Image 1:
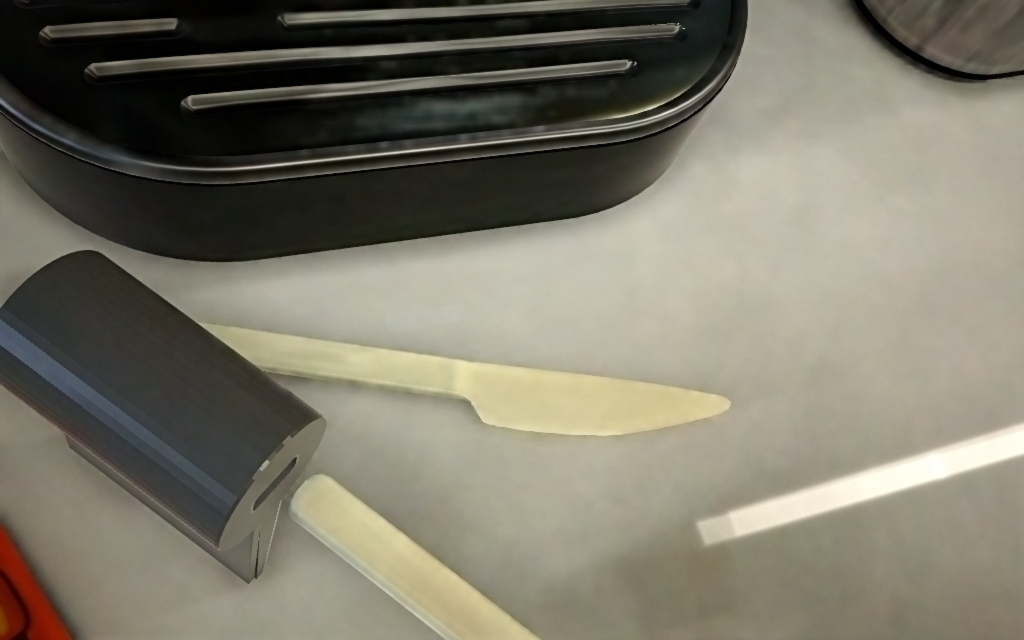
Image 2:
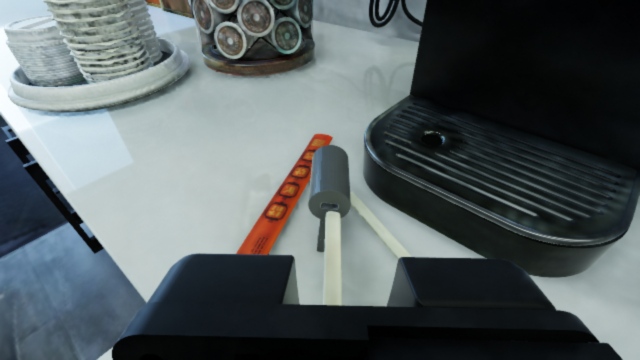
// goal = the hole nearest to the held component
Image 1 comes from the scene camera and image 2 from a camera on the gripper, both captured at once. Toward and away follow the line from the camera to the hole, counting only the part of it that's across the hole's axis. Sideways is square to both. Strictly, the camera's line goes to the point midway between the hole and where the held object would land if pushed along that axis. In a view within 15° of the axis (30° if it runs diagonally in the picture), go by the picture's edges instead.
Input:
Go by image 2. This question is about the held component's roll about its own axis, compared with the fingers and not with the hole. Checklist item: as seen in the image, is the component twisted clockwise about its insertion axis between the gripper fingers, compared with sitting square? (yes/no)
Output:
Yes
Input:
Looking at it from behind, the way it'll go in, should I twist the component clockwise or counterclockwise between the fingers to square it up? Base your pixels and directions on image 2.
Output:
counterclockwise
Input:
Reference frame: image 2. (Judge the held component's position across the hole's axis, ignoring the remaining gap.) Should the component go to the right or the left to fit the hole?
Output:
It should go to the left.
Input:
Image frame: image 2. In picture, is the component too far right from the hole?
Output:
Yes
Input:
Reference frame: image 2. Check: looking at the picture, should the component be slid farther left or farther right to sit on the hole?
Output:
Farther left
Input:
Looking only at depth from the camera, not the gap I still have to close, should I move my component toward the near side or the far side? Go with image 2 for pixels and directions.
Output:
Toward the near side.
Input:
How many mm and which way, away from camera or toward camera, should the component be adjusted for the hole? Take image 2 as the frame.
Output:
2.2 mm toward the camera.
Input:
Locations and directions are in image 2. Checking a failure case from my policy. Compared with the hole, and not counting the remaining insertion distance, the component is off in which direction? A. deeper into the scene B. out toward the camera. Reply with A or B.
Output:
A
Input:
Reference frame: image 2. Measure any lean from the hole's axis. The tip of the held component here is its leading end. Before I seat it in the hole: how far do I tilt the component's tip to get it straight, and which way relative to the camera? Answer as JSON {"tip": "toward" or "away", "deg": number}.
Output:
{"tip": "away", "deg": 6}
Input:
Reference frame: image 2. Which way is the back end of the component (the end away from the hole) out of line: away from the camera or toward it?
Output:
Away from the camera
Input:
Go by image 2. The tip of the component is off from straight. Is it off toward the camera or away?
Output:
toward
